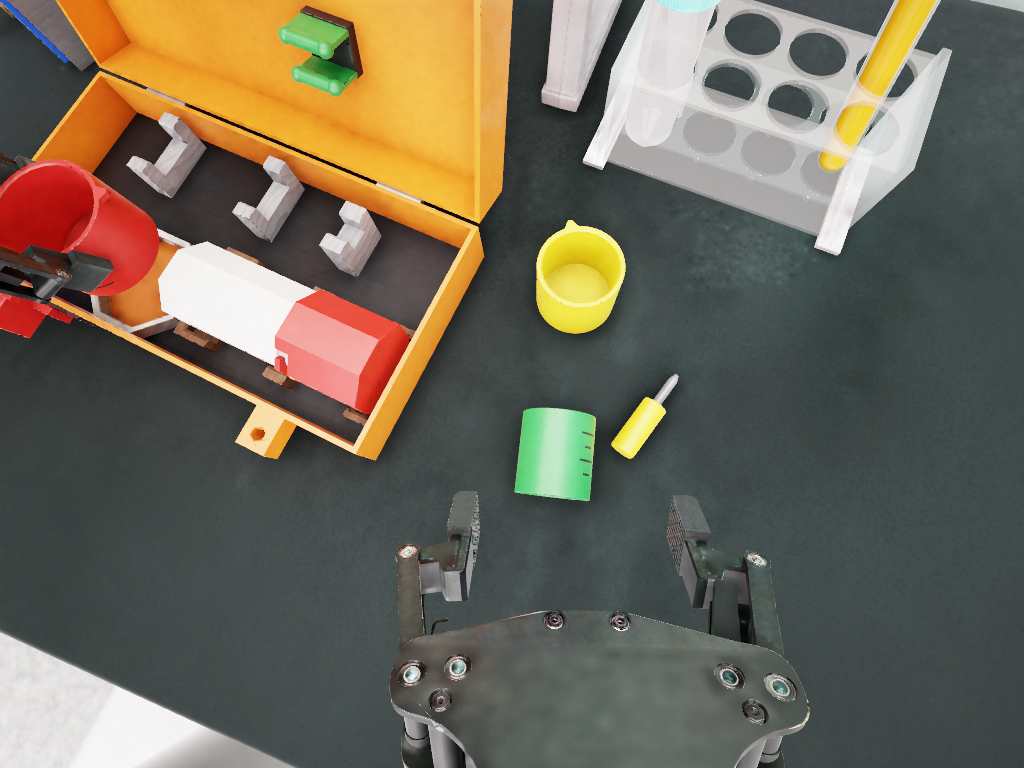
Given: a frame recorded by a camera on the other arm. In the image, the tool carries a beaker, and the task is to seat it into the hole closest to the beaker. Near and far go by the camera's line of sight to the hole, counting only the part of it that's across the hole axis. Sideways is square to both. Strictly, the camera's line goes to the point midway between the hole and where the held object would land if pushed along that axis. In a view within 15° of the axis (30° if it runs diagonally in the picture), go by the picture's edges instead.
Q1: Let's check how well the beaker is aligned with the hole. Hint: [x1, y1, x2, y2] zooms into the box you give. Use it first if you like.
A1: [40, 160, 300, 420]
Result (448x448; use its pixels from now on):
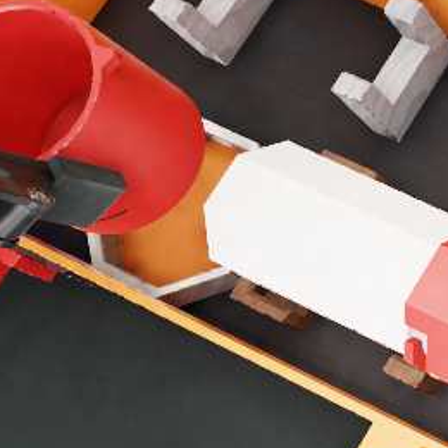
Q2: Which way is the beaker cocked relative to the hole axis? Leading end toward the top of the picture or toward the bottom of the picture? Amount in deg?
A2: up, 2°
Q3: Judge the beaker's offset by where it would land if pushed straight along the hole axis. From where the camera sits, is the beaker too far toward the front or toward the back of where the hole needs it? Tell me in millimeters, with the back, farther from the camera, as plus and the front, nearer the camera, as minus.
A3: -3.1 mm
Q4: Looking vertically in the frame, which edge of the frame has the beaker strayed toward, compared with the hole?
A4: The top edge
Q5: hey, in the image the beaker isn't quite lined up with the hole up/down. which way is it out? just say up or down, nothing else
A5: up
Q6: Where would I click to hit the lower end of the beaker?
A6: [123, 154]
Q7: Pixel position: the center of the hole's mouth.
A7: [175, 204]
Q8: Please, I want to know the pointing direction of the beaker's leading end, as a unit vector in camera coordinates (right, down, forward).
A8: [0.04, 0.20, 0.98]
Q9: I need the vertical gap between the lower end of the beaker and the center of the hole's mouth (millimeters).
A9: 30.9 mm
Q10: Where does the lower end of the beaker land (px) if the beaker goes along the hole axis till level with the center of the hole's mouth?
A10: [191, 196]
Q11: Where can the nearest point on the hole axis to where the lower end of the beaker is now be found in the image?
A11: [105, 163]
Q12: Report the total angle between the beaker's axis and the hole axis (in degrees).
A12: 2°
